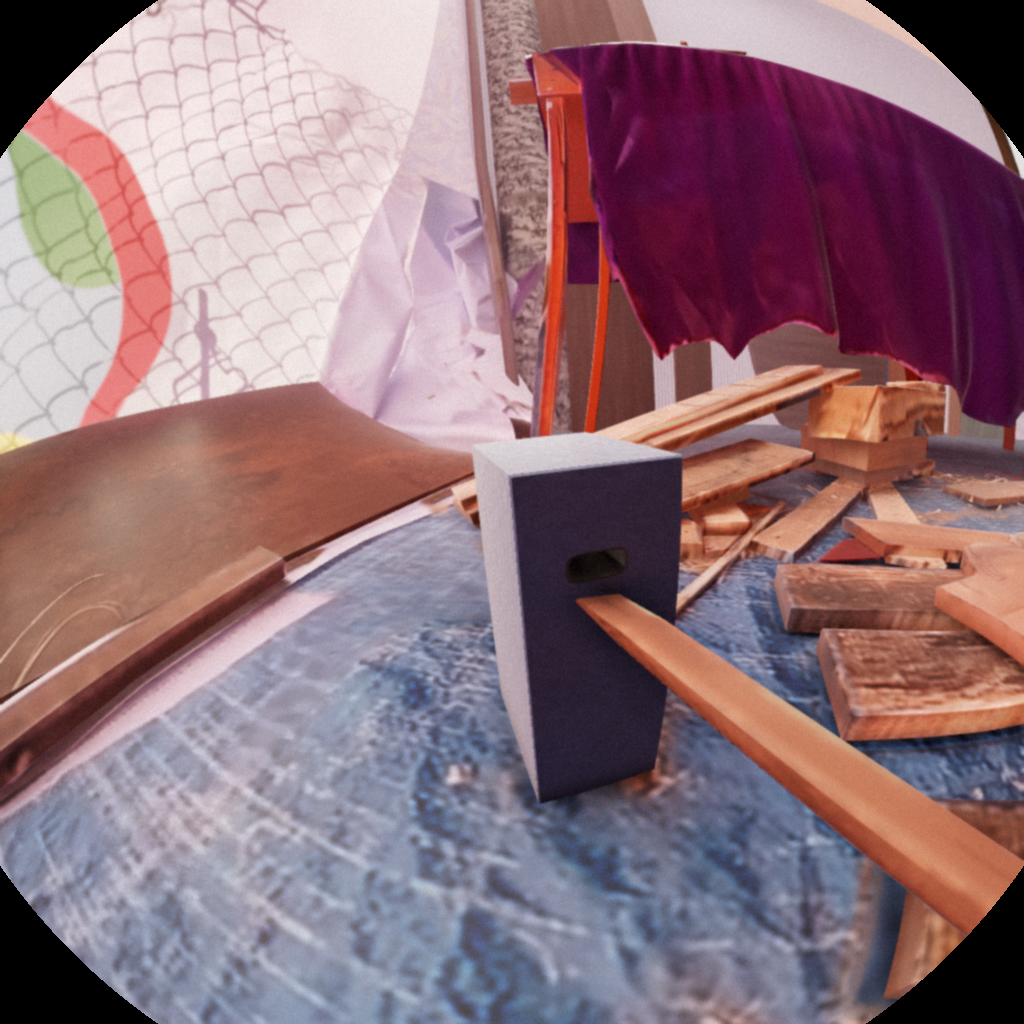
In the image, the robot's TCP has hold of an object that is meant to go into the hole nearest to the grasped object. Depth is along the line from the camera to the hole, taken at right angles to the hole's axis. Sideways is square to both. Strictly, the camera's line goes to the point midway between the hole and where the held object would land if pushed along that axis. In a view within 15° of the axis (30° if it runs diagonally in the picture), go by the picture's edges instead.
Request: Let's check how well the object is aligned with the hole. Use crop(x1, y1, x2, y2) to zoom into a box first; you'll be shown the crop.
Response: crop(540, 470, 780, 710)
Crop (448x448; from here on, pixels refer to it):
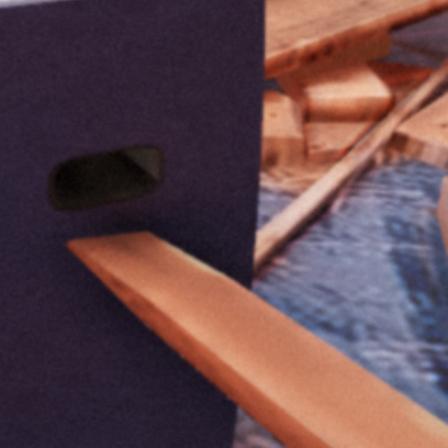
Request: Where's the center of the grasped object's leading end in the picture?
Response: (109, 238)
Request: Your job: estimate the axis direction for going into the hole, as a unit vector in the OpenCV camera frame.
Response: [-0.22, -0.25, 0.94]
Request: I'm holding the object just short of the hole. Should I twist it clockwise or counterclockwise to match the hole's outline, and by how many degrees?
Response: Counterclockwise, 12 degrees.
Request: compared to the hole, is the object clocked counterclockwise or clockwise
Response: clockwise
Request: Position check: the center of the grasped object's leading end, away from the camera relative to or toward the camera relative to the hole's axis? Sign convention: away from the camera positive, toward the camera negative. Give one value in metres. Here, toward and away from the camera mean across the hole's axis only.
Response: 0.0042
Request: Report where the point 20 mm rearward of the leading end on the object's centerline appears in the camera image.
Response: (233, 338)
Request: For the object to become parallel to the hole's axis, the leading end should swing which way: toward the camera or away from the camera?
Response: Away
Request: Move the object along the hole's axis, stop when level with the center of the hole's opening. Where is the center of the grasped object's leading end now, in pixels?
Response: (101, 230)
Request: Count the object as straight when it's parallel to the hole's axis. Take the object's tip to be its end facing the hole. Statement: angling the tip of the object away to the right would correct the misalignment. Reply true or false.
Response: true
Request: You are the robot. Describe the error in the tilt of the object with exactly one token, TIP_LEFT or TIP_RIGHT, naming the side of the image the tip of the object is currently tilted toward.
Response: TIP_LEFT
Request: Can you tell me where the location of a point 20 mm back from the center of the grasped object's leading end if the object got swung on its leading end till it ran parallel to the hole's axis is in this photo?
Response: (201, 340)
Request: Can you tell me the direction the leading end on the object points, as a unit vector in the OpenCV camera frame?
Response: [-0.38, -0.28, 0.88]
